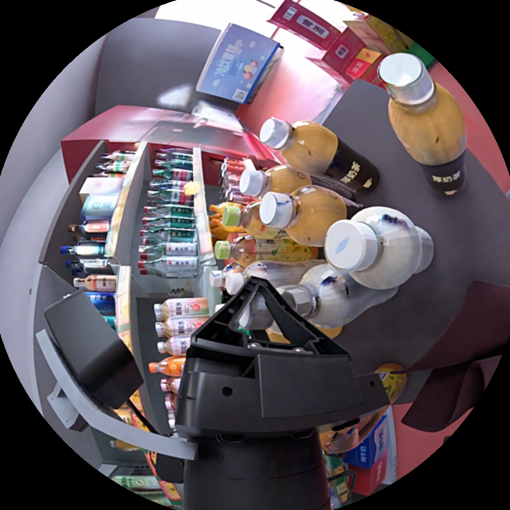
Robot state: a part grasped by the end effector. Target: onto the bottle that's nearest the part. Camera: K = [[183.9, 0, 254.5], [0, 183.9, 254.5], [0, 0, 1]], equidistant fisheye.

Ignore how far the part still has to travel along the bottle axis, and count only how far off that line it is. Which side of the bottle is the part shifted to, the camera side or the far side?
The camera side, 3.9 mm.
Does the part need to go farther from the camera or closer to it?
Farther from the camera, by 3.9 mm.
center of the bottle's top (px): (287, 305)
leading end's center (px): (266, 308)
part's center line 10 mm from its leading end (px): (253, 308)
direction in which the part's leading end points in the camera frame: [0.93, 0.12, 0.36]
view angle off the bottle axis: 51 degrees
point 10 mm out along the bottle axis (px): (277, 307)
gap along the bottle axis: 23.2 mm
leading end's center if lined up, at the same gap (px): (263, 309)
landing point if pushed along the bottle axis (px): (290, 304)
